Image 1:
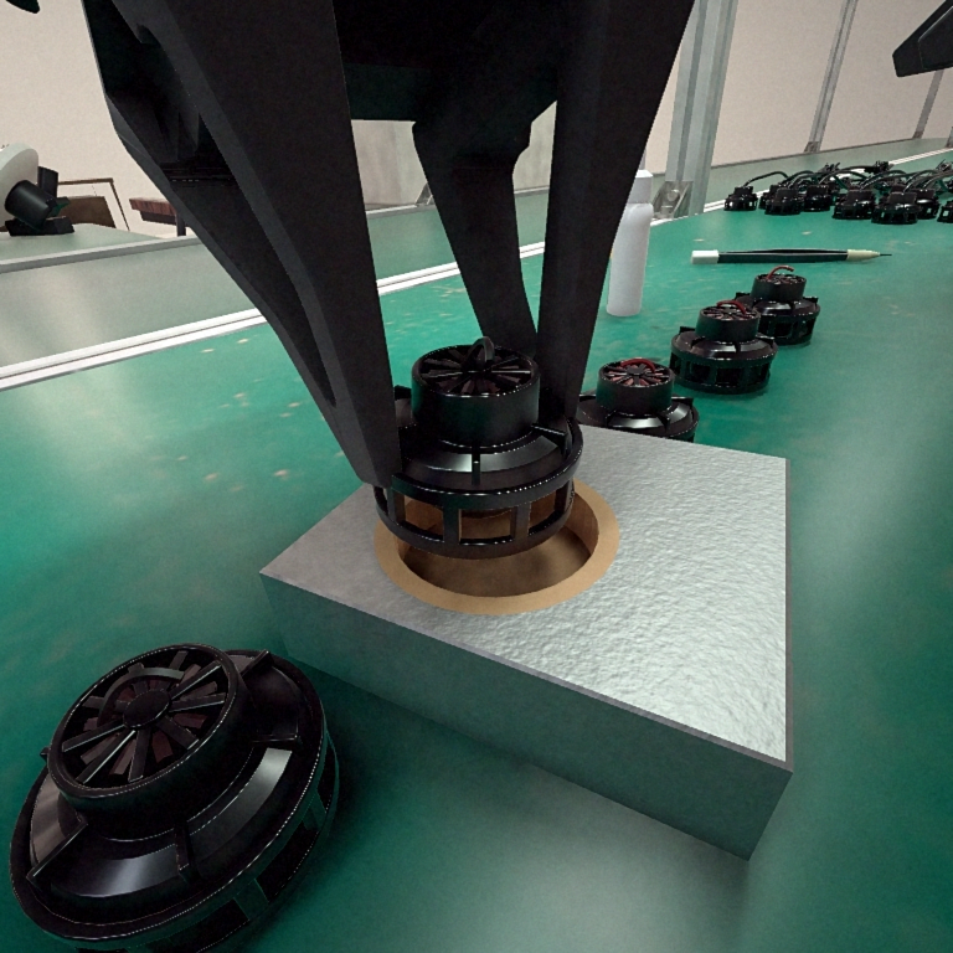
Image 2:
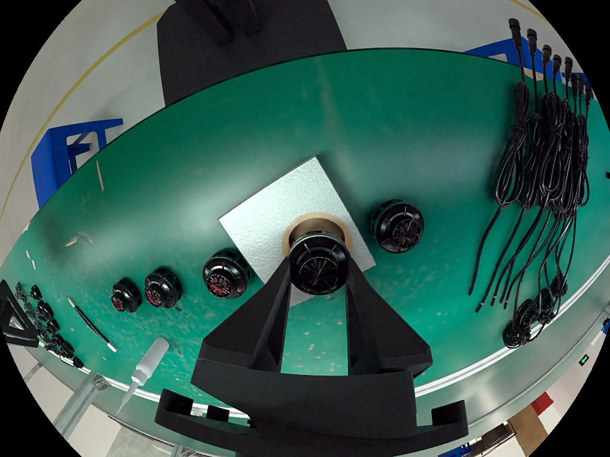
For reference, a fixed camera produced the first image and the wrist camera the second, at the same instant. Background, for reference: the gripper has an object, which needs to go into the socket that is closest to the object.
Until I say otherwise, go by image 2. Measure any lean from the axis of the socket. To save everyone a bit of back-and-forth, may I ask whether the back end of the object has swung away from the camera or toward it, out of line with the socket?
Toward

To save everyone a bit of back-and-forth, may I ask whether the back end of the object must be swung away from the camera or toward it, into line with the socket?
Away

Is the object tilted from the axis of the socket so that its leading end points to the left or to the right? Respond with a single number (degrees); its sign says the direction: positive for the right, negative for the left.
1

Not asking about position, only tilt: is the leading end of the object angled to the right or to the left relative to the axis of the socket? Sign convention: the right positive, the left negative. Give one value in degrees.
1

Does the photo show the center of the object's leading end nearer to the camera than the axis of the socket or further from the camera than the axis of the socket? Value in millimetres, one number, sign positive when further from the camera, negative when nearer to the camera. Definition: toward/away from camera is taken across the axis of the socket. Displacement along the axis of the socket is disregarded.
6

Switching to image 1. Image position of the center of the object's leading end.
[473, 491]

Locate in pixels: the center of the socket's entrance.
[495, 523]

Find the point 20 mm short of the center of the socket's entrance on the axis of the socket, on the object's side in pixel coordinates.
[492, 431]

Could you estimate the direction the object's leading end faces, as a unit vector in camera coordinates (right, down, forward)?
[-0.02, 0.81, 0.58]

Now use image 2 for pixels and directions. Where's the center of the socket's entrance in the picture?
[317, 246]

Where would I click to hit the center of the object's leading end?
[318, 258]

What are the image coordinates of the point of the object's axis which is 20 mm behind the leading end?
[319, 270]

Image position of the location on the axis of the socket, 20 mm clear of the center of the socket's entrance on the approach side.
[318, 260]

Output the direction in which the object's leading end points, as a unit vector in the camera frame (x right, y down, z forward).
[0.05, -0.22, 0.97]

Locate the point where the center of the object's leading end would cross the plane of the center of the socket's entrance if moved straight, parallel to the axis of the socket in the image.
[318, 255]

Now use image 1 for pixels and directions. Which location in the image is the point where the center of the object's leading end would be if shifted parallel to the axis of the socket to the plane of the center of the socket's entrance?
[474, 510]

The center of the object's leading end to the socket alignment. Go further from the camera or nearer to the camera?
Nearer

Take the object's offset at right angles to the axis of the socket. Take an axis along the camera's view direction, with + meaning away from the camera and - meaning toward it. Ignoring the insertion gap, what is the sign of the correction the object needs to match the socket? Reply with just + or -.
-

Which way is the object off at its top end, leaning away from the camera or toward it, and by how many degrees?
Toward the camera, 4°

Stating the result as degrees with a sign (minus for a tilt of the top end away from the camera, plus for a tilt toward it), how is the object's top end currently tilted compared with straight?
+4°
